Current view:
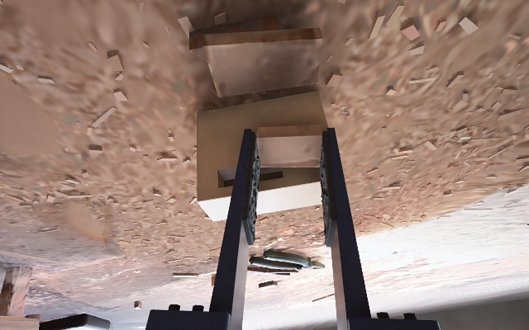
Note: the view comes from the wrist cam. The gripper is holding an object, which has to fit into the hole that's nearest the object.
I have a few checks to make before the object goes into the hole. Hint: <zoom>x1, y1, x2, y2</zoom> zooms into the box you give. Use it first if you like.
<zoom>190, 50, 410, 270</zoom>
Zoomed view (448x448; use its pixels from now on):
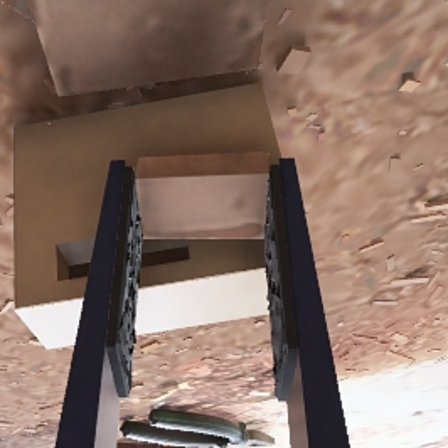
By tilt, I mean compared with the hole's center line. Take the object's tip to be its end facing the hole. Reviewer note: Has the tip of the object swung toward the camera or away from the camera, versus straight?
The tip has swung 13° toward the camera.
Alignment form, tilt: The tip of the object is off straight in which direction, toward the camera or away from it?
The tip is off straight by 13° toward the camera.
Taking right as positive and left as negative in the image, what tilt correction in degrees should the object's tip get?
3°
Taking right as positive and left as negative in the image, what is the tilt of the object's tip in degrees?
-3°
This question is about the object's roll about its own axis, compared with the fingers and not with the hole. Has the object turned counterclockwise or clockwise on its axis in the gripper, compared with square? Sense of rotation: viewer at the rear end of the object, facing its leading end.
clockwise
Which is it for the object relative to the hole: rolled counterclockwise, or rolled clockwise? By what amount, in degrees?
clockwise, 10°
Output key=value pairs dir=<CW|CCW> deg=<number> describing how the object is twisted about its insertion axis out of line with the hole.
dir=CW deg=10
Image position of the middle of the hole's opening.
(121, 251)
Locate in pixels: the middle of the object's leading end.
(203, 230)
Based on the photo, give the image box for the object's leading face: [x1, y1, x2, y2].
[143, 217, 264, 242]
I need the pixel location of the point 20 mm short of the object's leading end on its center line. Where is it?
(197, 176)
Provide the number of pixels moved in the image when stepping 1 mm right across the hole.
3.5
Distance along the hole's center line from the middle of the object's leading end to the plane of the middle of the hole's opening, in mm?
6 mm
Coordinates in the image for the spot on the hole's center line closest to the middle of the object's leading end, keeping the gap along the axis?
(117, 242)
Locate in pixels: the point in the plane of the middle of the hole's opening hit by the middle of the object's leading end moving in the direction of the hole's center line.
(204, 240)
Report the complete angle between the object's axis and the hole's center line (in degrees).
13°
